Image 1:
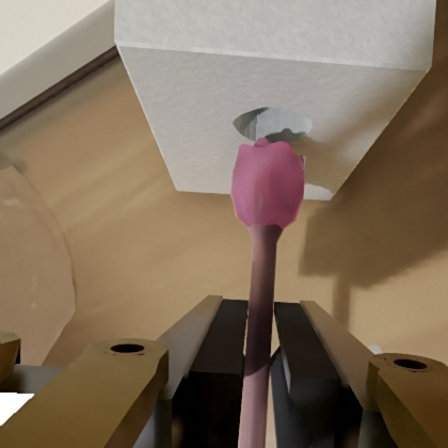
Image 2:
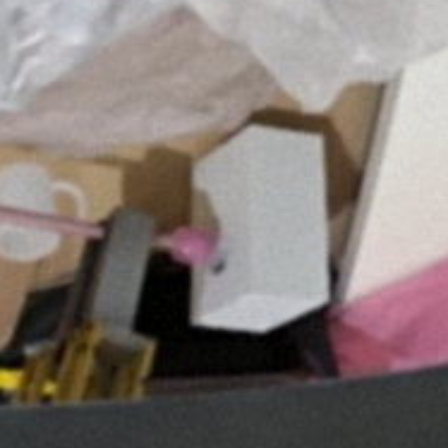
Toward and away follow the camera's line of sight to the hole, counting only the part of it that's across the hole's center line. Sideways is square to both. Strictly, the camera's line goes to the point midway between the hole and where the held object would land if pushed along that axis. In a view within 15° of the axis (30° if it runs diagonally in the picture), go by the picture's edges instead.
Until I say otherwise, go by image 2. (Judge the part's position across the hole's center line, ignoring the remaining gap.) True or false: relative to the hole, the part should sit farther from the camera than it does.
False
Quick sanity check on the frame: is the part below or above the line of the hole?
Above
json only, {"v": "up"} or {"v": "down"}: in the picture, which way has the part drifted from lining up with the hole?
{"v": "up"}
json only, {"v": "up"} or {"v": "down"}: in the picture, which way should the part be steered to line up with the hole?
{"v": "down"}
